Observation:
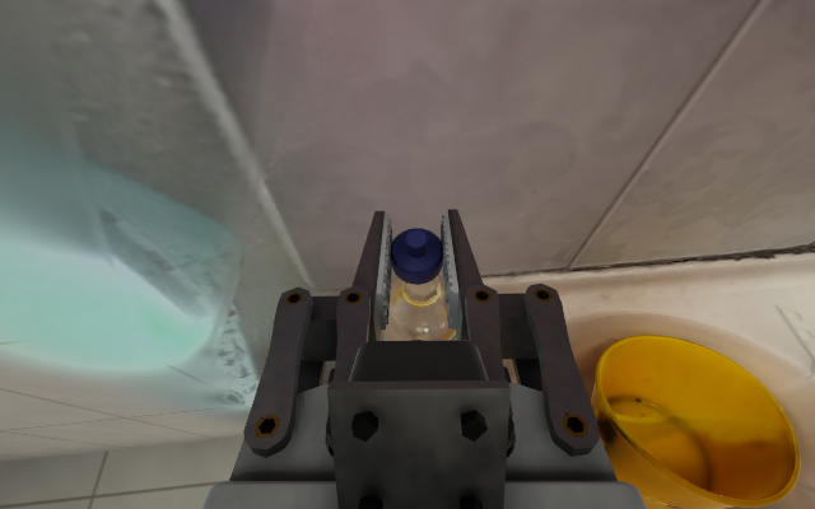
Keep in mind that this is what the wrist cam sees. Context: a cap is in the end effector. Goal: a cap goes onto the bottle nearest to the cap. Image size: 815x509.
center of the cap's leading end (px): [417, 260]
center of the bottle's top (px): [421, 280]
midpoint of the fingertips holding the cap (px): [416, 233]
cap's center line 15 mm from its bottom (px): [416, 246]
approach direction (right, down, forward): [0.02, 0.54, 0.84]
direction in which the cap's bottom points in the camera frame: [0.04, 0.45, 0.89]
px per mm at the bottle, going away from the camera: 1.6
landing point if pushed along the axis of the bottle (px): [417, 285]
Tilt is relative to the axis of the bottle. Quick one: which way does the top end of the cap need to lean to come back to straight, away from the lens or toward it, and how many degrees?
Away from the lens, 6°
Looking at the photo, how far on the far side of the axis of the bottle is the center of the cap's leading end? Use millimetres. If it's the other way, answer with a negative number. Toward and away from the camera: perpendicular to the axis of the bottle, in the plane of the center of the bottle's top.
-3
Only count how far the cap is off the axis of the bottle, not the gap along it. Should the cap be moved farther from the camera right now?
Yes
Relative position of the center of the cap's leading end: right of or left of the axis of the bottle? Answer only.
left
